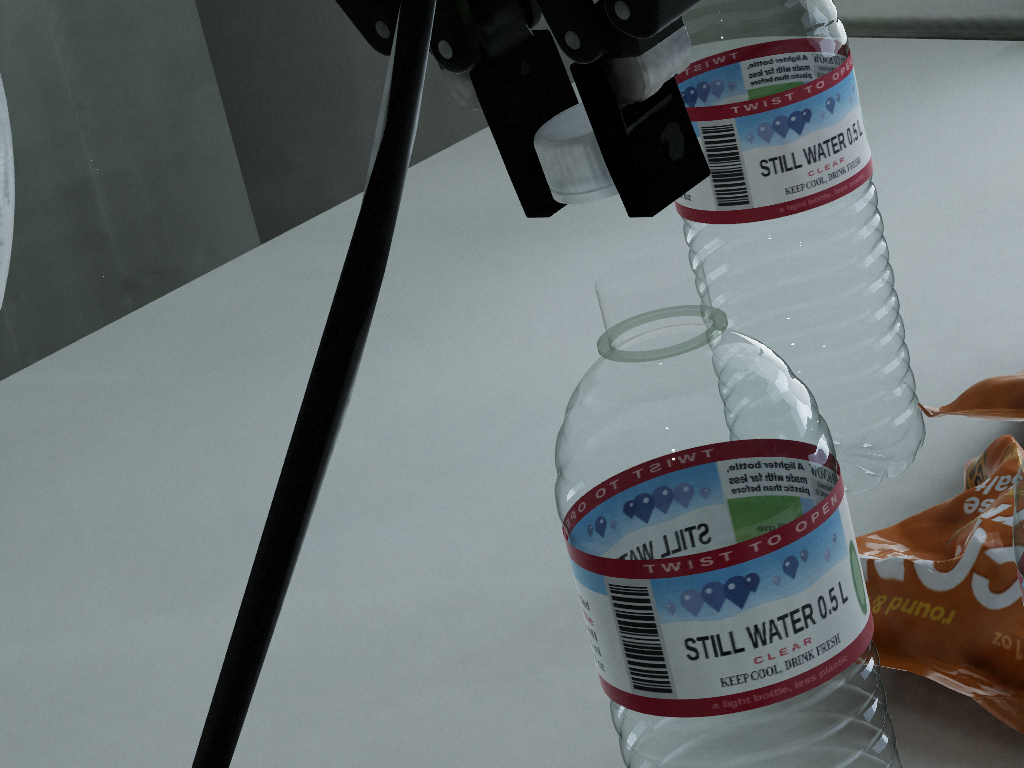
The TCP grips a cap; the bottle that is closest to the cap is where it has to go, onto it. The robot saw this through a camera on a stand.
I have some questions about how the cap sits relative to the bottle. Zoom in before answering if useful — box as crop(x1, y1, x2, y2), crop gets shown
crop(500, 100, 810, 410)
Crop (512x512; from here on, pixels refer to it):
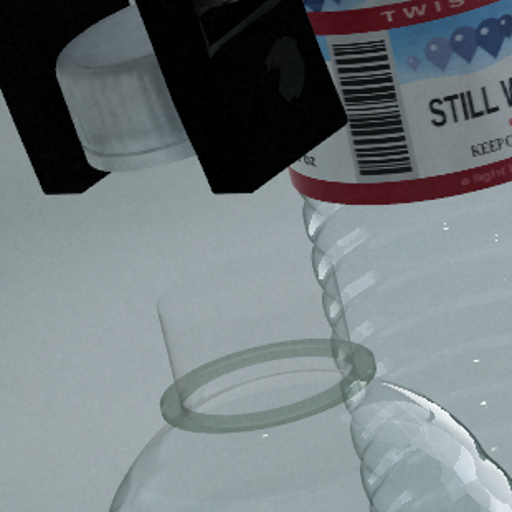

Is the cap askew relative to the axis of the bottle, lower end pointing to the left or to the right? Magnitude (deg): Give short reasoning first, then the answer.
Lower end at x=184, y=123
10 mm back along its center line: x=159, y=56
If it were straight, that would be at x=168, y=53
The difference has a component of 9.3 px to the left
At about 7.47 px/mm, that's 9.3 / 7.47 = 1.2 mm
Its top leans asin(1.2 / 10) = 7° that way, so its lower end points to the right
Answer: Right, 7°

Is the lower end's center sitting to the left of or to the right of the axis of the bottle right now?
Left

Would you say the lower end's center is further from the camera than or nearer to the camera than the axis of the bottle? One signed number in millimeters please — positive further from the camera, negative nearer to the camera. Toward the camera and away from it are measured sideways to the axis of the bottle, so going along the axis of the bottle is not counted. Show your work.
Lower end at x=184, y=123, bottle at x=266, y=379
Gap along the axis ≈ 34.3 mm
Pushed straight on, it lands at x=239, y=357
Its miss has a component of 27.3 px further from the camera
Scale that way ≈ 2.45 px/mm
Offset = 27.3 / 2.45 = 11.1 mm
Answer: 11.1

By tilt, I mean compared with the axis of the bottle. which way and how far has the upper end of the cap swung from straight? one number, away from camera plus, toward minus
-2°
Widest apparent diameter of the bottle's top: 219 px
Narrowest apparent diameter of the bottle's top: 73 px
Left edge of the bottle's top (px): x=158, y=404
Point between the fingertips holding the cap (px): x=193, y=165
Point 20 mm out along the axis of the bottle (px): x=234, y=241
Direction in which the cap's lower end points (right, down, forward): [0.35, 0.87, 0.36]
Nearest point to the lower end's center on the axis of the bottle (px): x=211, y=142
